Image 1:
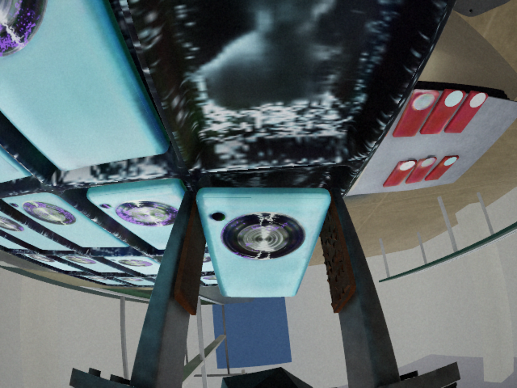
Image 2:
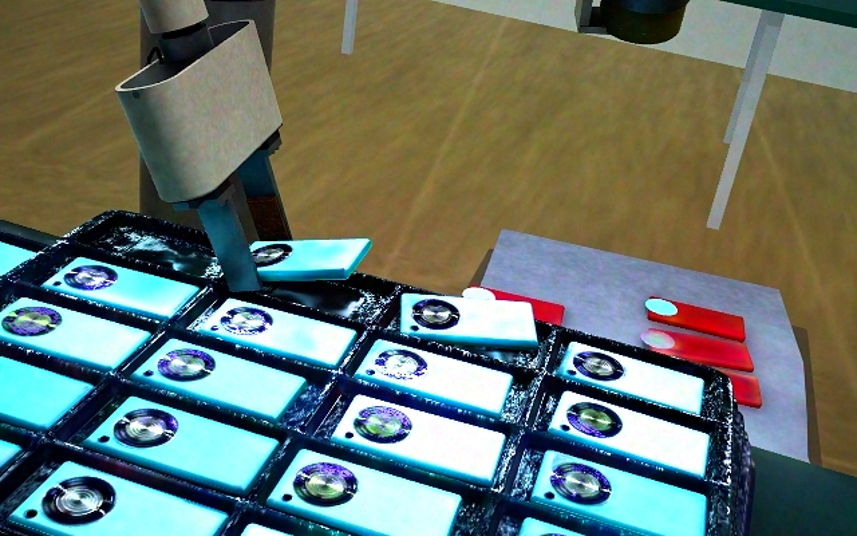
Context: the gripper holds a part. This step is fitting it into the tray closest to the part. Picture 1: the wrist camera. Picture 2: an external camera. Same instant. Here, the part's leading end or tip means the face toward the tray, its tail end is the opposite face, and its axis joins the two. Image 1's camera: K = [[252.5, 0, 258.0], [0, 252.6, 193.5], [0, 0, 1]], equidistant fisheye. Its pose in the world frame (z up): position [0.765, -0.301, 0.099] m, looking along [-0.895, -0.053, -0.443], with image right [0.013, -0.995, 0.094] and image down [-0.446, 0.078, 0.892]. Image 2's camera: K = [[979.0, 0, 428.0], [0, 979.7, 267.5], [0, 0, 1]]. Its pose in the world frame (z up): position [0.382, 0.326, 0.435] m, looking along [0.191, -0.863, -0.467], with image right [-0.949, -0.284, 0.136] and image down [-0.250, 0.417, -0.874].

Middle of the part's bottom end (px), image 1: [260, 253]
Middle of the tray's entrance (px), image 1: [270, 223]
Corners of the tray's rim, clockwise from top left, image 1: [194, 176], [358, 165], [305, 244], [226, 251]
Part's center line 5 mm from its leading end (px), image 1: [260, 261]
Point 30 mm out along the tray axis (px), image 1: [276, 271]
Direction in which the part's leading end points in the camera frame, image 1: [-0.01, -0.72, 0.70]
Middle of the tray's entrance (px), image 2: [310, 283]
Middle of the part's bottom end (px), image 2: [299, 263]
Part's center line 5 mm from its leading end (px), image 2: [297, 257]
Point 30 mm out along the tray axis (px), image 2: [313, 250]
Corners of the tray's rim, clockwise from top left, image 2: [218, 281], [256, 246], [398, 284], [370, 323]
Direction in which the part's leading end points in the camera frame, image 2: [0.19, 0.87, 0.46]
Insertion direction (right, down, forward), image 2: [-0.14, 0.87, 0.47]
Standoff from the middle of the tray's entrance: 20 mm
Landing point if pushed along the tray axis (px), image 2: [297, 285]
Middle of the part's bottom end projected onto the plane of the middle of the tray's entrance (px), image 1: [257, 220]
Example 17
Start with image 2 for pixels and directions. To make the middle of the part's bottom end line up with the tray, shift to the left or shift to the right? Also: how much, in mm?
Right, 10 mm
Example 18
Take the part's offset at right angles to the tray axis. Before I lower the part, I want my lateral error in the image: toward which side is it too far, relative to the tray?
The left.
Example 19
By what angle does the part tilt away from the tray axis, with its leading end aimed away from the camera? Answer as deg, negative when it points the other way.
-2
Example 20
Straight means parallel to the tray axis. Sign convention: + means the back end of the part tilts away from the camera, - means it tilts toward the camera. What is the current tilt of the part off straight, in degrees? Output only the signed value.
+2
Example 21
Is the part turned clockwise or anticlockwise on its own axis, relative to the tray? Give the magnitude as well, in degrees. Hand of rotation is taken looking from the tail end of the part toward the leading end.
Clockwise, 1 degree
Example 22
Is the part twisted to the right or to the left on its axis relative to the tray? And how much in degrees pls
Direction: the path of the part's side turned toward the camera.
Left, 1 degree
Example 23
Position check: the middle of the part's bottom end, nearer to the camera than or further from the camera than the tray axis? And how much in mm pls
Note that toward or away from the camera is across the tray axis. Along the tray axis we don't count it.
Nearer, 5 mm
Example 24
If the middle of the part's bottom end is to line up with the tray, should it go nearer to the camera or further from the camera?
Further
